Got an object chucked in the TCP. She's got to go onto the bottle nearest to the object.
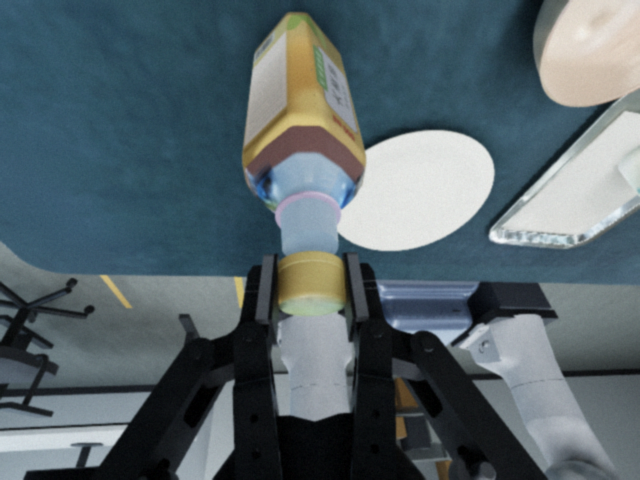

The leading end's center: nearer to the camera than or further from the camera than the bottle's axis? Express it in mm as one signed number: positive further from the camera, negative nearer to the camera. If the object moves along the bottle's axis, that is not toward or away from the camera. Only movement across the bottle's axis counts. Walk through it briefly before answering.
Leading end at (310, 265), bottle at (310, 247)
Gap along the axis ≈ 4.2 mm
Pushed straight on, it lands at (310, 258)
Its miss has a component of 10.9 px further from the camera
Scale that way ≈ 1.18 px/mm
Offset = 10.9 / 1.18 = 9.2 mm
Answer: 9.2
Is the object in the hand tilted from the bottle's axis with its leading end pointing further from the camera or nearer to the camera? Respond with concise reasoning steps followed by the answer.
If it were straight, the object would be seen about 57° from end-on
It's seen about 65° from end-on
Its back end leans 65 - 57 = 8° further from the camera, so its leading end points nearer to the camera
Answer: nearer
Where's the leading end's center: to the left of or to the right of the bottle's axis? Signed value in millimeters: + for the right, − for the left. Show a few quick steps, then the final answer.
Leading end at (310, 265), bottle at (310, 247)
Gap along the axis ≈ 4.2 mm
Pushed straight on, it lands at (310, 258)
Its miss has a component of 0.7 px to the left
Scale that way ≈ 2.04 px/mm
Offset = 0.7 / 2.04 = 0.3 mm
Answer: -0.3
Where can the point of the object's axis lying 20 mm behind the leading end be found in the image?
(311, 305)
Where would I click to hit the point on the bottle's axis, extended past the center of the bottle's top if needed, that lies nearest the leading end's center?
(310, 255)
